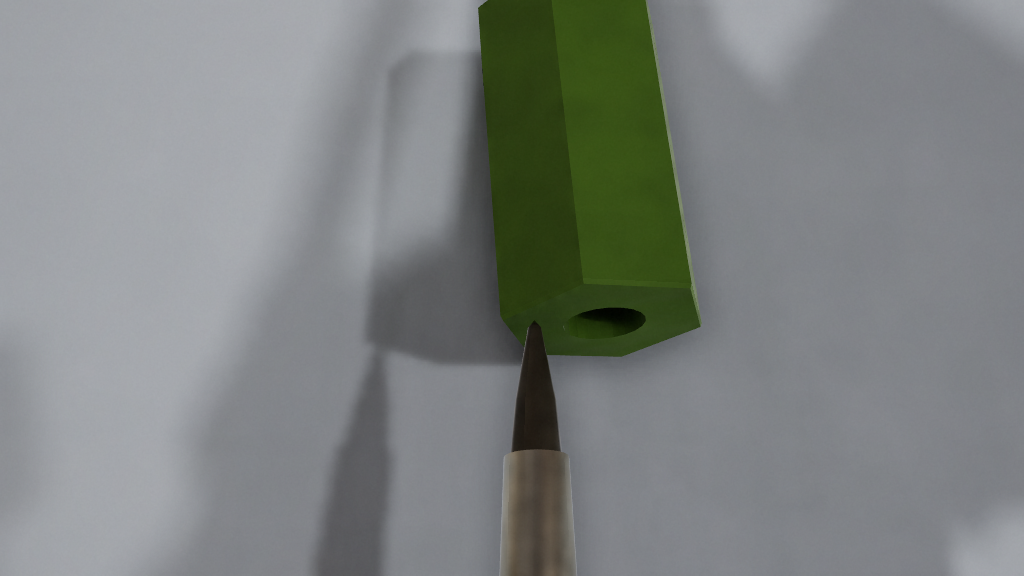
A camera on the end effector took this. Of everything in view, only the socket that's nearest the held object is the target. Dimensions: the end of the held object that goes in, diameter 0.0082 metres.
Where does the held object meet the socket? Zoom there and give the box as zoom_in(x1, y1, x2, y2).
zoom_in(370, 150, 770, 550)
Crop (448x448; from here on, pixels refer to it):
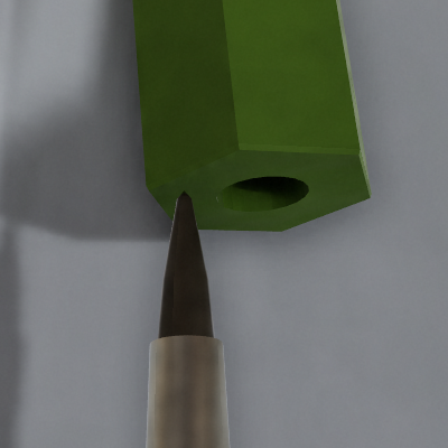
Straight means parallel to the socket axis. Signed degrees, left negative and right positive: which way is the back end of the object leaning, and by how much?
-3.9°
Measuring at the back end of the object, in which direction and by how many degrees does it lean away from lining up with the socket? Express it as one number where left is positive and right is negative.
+3.9°
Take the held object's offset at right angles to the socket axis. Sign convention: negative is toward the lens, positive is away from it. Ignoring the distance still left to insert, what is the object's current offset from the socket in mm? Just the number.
-7
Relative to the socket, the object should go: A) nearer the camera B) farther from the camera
B
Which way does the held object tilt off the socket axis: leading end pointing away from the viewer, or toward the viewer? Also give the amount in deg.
toward, 0.5°
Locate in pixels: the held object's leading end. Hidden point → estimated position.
(184, 190)
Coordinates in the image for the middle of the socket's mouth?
(262, 194)
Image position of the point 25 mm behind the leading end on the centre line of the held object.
(187, 425)
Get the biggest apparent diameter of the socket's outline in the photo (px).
92 px
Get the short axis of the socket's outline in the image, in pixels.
34 px
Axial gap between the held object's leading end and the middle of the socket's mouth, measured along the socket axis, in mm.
1 mm
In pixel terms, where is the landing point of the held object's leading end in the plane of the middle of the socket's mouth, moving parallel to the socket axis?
(183, 180)
